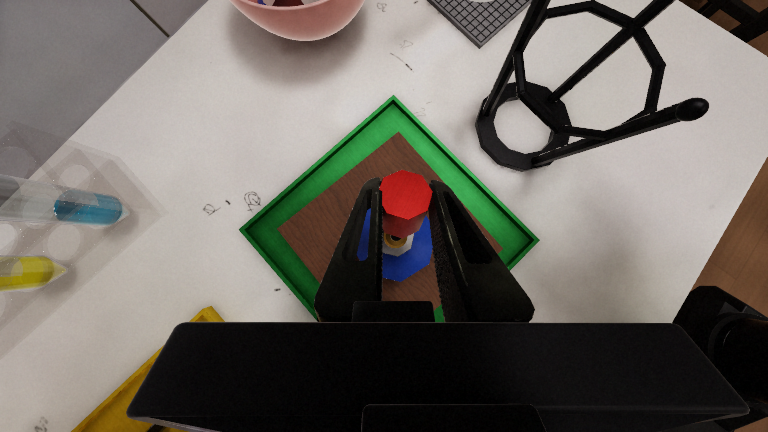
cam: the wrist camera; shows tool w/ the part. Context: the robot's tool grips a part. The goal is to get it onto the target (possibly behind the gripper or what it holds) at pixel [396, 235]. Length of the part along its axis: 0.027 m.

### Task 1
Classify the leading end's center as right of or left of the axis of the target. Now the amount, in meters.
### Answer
right, 0.0012 m
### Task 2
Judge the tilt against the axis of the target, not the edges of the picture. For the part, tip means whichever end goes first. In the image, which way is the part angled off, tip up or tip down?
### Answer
Tip down
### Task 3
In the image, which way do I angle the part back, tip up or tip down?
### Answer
Tip up
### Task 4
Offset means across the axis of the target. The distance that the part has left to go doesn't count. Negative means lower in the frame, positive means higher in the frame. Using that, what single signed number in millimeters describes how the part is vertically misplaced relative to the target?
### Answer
+9.6 mm
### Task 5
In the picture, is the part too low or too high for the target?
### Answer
It's too high in the picture.
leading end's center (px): (400, 216)
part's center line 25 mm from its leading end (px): (404, 195)
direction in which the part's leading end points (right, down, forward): [-0.02, 0.39, 0.92]
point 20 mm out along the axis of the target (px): (398, 233)
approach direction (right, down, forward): [0.00, 0.13, 0.99]
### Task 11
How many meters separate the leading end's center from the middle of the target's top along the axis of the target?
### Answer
Unclear from nearly end-on: roughly 0.0050 to 0.0220 m. A look from the side would settle it.
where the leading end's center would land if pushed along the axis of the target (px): (398, 220)
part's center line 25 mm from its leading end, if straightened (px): (403, 209)
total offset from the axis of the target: 0.0096 m
